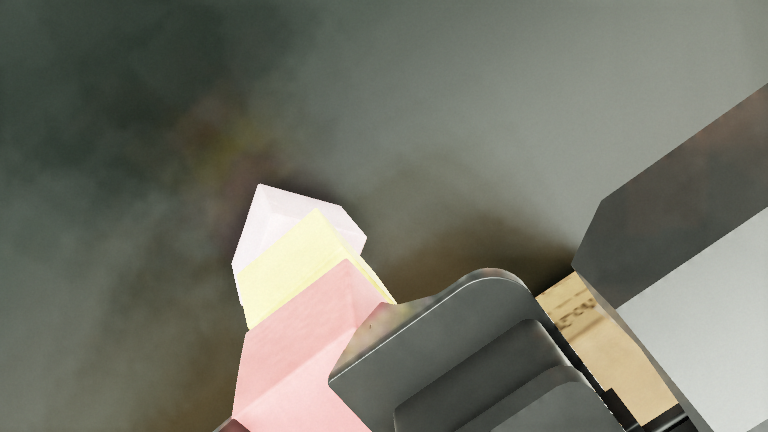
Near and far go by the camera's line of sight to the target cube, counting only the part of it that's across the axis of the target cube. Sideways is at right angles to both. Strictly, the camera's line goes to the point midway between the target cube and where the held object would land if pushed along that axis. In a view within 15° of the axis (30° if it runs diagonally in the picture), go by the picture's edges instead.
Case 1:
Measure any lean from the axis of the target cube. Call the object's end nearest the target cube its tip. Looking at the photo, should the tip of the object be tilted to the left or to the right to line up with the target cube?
To the left.

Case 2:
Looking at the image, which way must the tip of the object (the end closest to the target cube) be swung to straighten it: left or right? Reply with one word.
left
